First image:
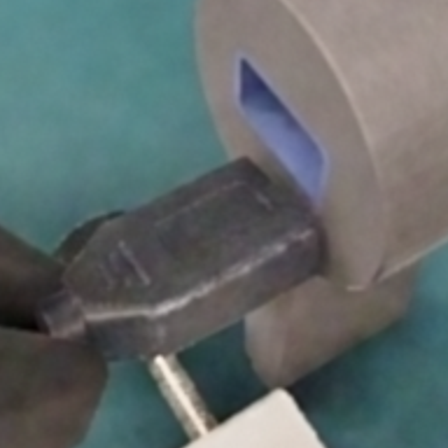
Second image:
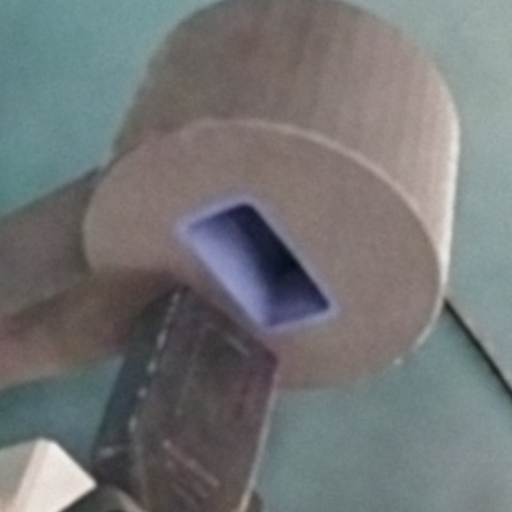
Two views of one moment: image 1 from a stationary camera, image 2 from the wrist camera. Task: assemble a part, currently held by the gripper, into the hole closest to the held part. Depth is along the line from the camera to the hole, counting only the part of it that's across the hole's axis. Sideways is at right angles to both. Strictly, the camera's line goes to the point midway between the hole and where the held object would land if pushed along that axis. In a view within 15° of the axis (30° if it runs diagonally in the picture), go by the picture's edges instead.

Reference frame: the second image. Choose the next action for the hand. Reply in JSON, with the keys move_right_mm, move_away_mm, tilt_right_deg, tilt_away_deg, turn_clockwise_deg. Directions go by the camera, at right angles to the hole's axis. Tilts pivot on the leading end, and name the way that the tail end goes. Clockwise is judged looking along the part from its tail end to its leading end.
{"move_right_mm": 3.3, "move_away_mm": -11.0, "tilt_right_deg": 1, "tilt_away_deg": 0, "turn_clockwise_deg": 13}

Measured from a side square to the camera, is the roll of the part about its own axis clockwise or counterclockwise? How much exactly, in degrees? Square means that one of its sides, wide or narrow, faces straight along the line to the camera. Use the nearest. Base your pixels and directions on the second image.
clockwise, 30 degrees

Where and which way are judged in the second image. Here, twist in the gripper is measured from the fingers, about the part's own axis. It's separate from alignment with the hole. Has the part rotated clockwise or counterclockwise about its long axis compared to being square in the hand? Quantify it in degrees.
counterclockwise, 7 degrees

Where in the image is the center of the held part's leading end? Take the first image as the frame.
[283, 211]

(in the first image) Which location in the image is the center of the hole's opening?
[278, 127]

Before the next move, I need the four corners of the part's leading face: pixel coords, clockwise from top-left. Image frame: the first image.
[246, 148], [319, 224], [323, 278], [252, 199]

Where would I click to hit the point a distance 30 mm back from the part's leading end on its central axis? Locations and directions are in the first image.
[80, 317]

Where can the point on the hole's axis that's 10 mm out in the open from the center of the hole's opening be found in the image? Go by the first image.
[214, 158]

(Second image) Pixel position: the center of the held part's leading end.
[212, 333]

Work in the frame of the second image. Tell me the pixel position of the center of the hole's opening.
[257, 268]

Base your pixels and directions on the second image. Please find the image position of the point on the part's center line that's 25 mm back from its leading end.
[160, 501]

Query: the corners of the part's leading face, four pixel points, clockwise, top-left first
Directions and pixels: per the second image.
[138, 307], [185, 276], [286, 359], [237, 386]

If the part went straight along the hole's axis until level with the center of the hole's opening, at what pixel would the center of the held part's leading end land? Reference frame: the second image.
[215, 320]

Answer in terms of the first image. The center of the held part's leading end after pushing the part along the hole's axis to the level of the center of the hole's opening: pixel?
[296, 204]
